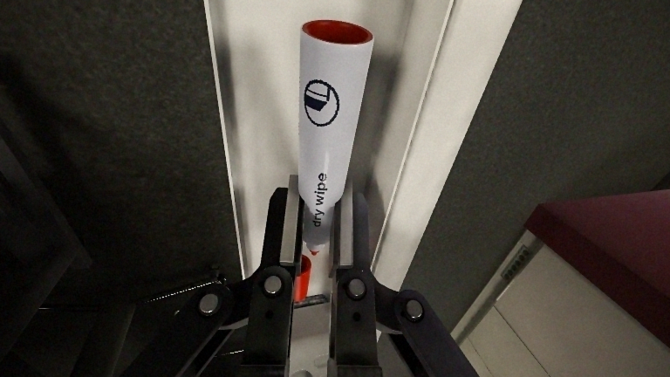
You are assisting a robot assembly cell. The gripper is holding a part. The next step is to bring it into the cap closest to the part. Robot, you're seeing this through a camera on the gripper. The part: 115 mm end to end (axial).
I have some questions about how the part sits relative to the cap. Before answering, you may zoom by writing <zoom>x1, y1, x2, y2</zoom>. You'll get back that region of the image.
<zoom>250, 180, 350, 280</zoom>
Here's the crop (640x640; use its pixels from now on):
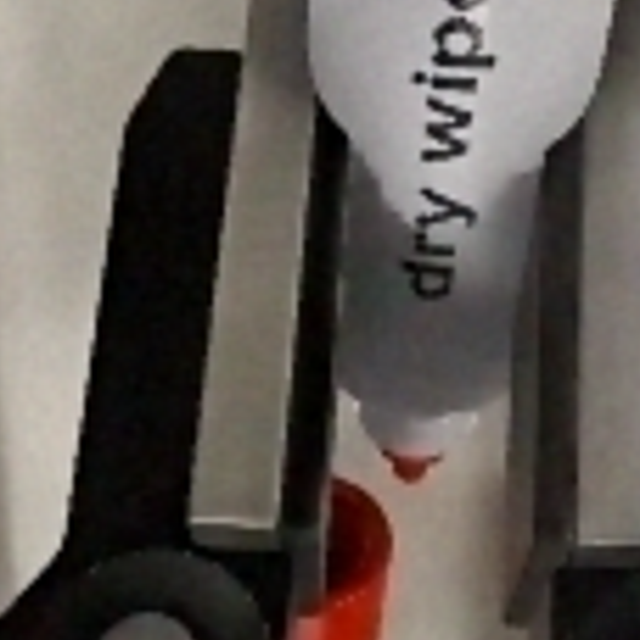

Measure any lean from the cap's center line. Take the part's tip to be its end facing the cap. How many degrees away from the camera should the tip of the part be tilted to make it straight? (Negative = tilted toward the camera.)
-12.3°

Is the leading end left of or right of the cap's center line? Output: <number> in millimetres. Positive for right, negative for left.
9.1

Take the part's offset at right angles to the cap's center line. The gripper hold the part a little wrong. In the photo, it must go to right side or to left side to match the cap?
Left side

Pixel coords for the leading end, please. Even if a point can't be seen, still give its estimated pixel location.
(408, 479)

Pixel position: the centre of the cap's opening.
(304, 536)

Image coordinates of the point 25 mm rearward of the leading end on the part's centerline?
(425, 324)

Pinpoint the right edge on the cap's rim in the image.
(369, 538)

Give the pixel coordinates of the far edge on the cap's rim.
(308, 486)

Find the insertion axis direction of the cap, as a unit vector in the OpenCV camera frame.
[-0.10, 0.82, 0.57]

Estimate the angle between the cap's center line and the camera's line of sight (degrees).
38.7

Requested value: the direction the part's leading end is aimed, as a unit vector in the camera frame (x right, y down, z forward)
[-0.11, 0.67, 0.73]

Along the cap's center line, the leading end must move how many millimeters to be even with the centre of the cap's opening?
7.1 mm

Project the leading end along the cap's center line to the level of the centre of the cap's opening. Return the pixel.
(405, 530)

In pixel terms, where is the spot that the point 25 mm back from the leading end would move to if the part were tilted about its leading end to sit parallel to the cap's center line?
(424, 272)
